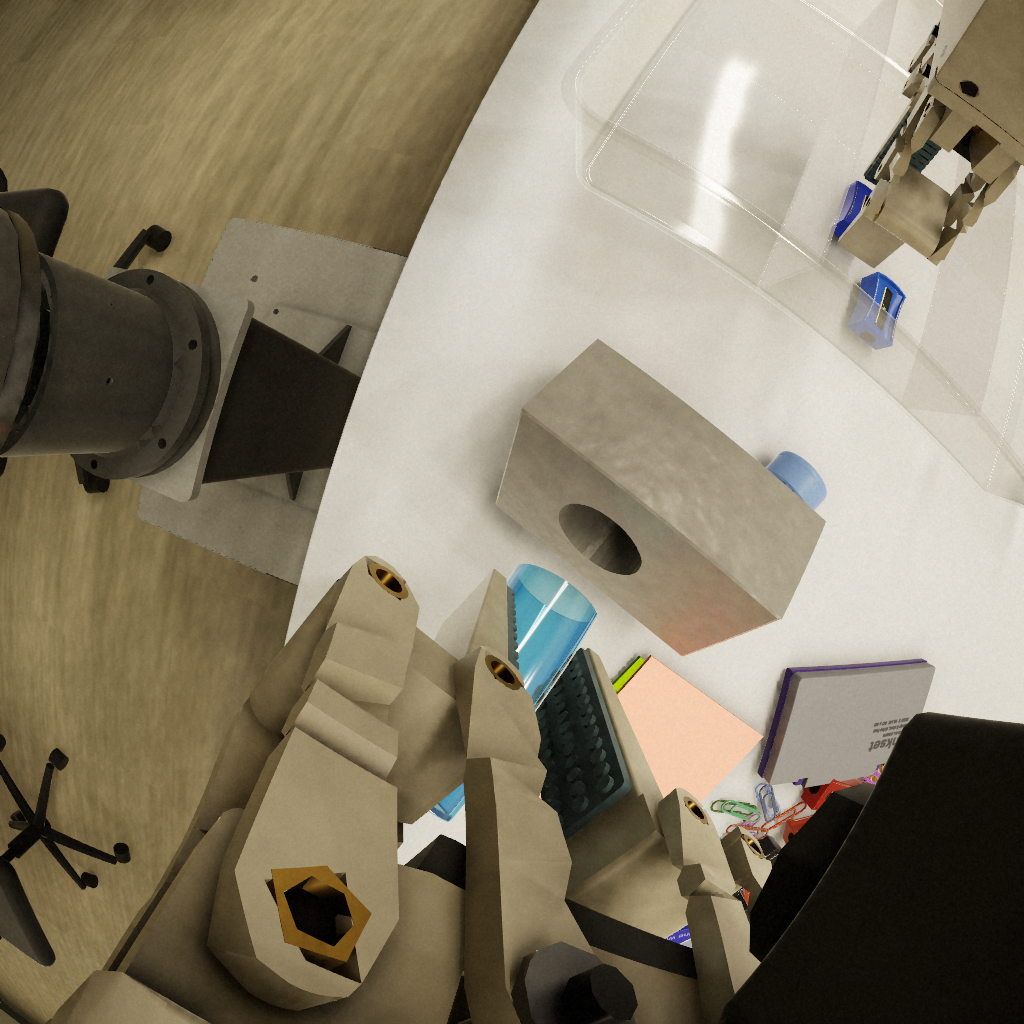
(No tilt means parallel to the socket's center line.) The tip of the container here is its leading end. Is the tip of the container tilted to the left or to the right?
The tip is tilted to the left.

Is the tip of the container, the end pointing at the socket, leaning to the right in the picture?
No

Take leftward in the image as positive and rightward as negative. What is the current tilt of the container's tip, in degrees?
5°

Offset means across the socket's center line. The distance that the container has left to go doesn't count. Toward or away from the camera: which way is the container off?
Toward the camera
